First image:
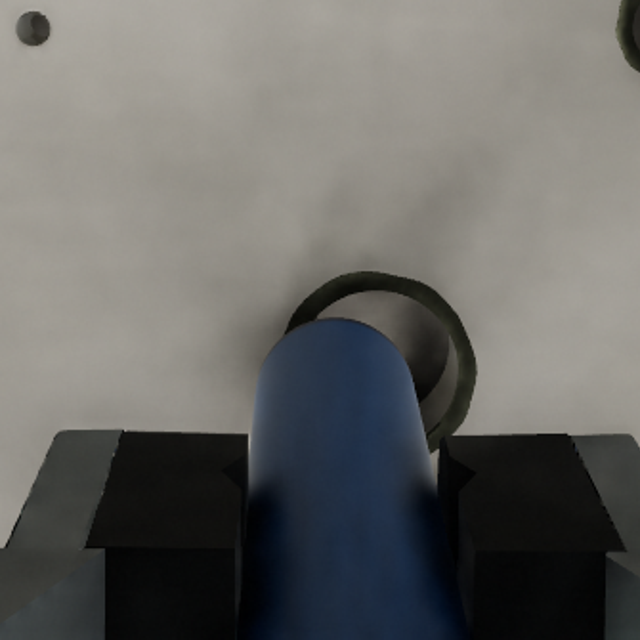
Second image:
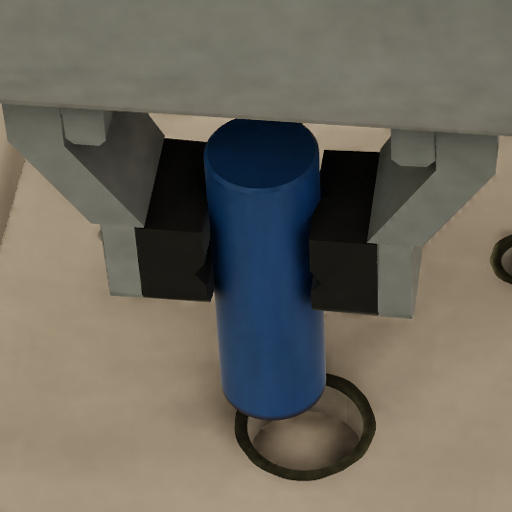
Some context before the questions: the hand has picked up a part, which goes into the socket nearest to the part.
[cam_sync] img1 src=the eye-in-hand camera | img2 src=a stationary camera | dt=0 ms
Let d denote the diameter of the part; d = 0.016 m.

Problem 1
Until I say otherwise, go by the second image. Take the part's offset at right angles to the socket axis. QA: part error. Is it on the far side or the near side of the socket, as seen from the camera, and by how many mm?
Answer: Far side, 2 mm
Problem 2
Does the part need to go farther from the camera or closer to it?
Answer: Closer to the camera, by 2 mm.
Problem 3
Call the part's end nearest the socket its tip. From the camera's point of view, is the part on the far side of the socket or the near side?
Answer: The far side
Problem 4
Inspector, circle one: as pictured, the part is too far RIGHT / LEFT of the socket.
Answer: Left
